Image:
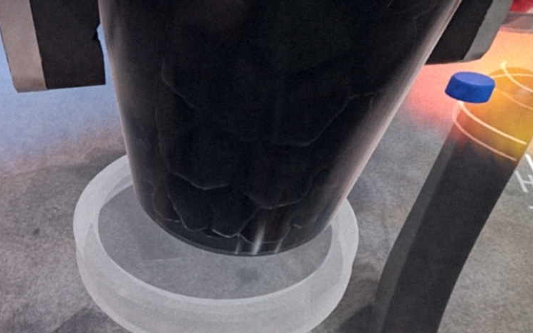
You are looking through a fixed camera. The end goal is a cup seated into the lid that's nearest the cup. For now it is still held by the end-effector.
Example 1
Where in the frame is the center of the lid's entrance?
(214, 204)

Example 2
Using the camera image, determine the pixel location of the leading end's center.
(234, 183)

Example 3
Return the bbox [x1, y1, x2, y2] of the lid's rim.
[92, 143, 338, 298]

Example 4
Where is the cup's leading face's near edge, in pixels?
(229, 258)

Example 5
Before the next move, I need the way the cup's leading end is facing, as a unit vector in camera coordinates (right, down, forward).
[-0.05, 0.70, 0.71]

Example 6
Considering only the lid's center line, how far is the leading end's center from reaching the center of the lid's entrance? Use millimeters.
2.9 mm

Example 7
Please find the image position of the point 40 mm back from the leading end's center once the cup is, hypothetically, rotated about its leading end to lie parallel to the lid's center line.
(252, 10)

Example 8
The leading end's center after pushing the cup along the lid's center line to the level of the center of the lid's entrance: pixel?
(233, 192)

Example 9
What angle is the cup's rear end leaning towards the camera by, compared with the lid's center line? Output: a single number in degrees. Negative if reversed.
4

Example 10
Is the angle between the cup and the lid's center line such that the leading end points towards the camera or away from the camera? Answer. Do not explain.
Away

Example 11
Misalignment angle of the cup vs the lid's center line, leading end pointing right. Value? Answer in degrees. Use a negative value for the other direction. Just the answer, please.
-3

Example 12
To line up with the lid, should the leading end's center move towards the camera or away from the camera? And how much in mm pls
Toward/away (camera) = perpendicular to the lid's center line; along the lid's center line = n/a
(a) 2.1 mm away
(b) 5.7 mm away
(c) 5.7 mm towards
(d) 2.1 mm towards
c

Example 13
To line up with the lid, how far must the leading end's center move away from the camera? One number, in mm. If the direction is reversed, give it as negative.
-5.7
